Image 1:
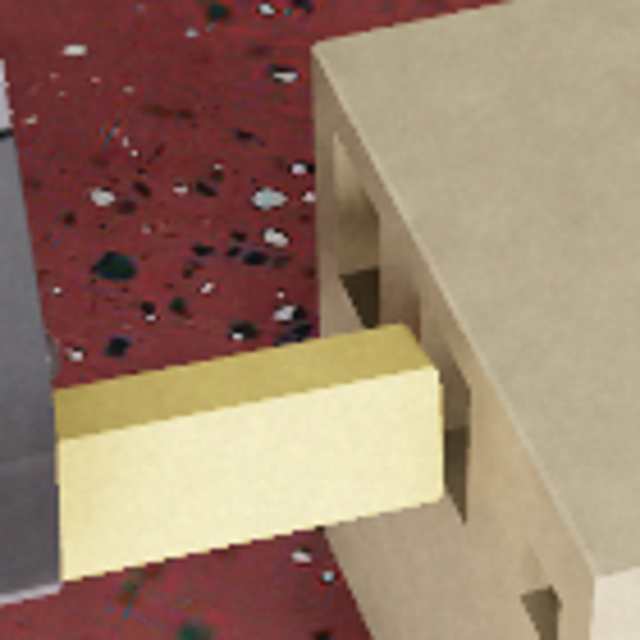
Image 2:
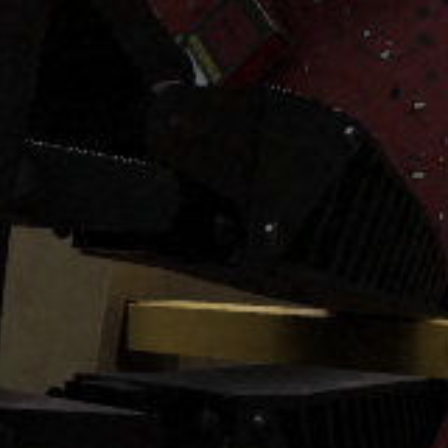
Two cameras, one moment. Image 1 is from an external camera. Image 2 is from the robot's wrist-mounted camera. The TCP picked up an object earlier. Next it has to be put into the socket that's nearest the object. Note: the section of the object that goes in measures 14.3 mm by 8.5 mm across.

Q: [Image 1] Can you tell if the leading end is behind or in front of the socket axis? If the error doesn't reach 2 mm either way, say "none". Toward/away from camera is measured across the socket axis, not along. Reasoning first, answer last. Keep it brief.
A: Image 1: leading end at (426, 410), socket at (443, 413)
Image 2: leading end at (151, 324), socket at (151, 341)
Let g be the gap along the axis, d the offset away from image 1's camera, and s the offset downward in image 1
s ≈ -0.7 mm
In image 1 it looks 1.5 mm out along the axis: 0.97 g + 0.25 d = 1.5
In image 2 it looks -3.3 mm across the axis (down is positive): 0.77 d - 0.64 s = -3.3
Solving: g = 2.8 mm, d = -4.9 mm
Final answer: In front

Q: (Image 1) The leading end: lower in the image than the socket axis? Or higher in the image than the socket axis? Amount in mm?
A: Higher, 0.7 mm

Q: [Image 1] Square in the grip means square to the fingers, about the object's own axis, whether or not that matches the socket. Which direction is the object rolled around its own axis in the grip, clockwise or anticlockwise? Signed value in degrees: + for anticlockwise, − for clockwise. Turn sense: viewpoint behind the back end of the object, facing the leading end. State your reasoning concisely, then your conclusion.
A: Across its leading end, its midline runs from (423, 343) to (428, 475)
Square in the fingers, that would run from (426, 347) to (426, 471)
So it's rolled about 6° anticlockwise
Final answer: 6

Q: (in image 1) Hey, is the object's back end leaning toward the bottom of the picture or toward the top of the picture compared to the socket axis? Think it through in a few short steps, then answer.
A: Leading end at (426, 410)
30 mm back along its center line: (108, 475)
If it were straight, that would be at (111, 490)
The difference has a component of 14.6 px toward the top of the picture
At about 11.25 px/mm, that's 14.6 / 11.25 = 1.3 mm
Its back end leans asin(1.3 / 30) = 2° that way, so its leading end points toward the bottom of the picture
Final answer: Up

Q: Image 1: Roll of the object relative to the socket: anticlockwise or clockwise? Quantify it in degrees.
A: Anticlockwise, 14°
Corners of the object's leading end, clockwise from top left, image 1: (408, 321), (438, 365), (443, 498), (414, 453)
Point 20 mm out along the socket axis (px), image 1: (241, 465)
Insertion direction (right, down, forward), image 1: [0.92, -0.26, 0.28]
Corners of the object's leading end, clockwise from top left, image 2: (125, 303), (175, 301), (175, 344), (125, 349)
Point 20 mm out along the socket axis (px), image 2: (229, 346)
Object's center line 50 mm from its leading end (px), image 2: (362, 340)
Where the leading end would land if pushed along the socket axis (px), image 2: (140, 323)
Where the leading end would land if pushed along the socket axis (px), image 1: (454, 403)

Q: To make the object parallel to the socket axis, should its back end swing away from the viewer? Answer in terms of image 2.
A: Yes
